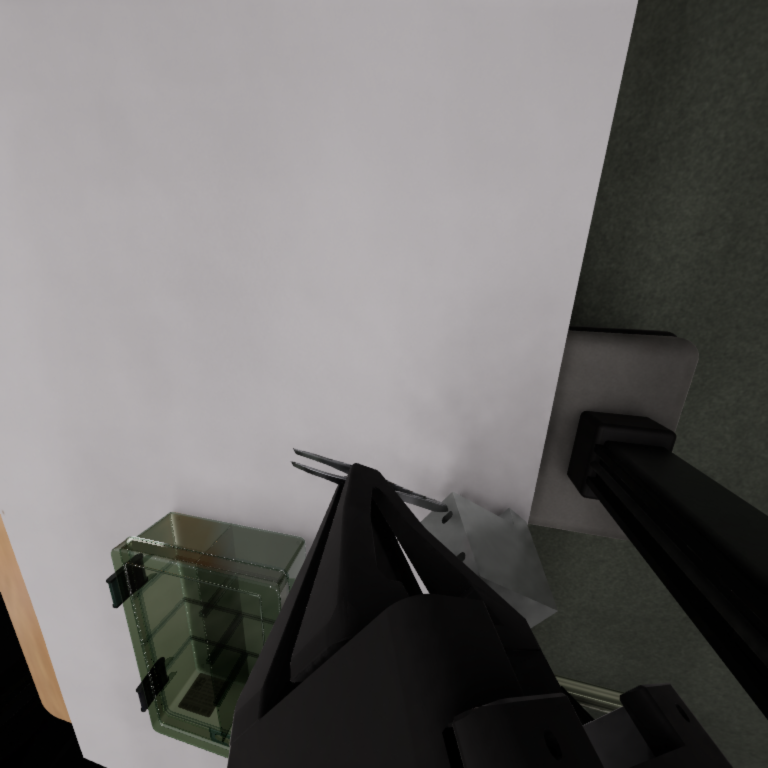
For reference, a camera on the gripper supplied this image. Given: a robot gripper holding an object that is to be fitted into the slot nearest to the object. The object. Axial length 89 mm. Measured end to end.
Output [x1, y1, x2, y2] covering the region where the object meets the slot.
[380, 450, 480, 550]
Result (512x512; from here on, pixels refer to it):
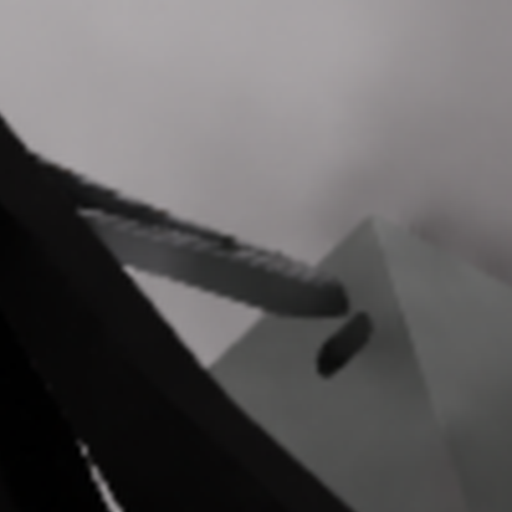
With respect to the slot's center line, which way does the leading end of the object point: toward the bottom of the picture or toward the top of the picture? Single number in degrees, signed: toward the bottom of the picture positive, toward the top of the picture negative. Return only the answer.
-6
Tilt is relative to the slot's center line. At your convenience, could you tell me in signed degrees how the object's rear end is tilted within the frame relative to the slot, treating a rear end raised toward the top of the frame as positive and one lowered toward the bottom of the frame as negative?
-6°
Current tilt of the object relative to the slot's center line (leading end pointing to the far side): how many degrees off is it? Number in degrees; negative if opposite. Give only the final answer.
+7
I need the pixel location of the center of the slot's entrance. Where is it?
[343, 345]
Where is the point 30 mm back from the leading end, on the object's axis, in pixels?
[119, 230]
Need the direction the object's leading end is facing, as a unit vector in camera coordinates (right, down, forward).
[0.80, 0.42, 0.42]
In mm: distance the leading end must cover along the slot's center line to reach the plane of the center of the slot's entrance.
1.0 mm
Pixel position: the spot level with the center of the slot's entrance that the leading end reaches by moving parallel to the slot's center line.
[351, 310]
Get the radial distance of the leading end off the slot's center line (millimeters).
3.5 mm
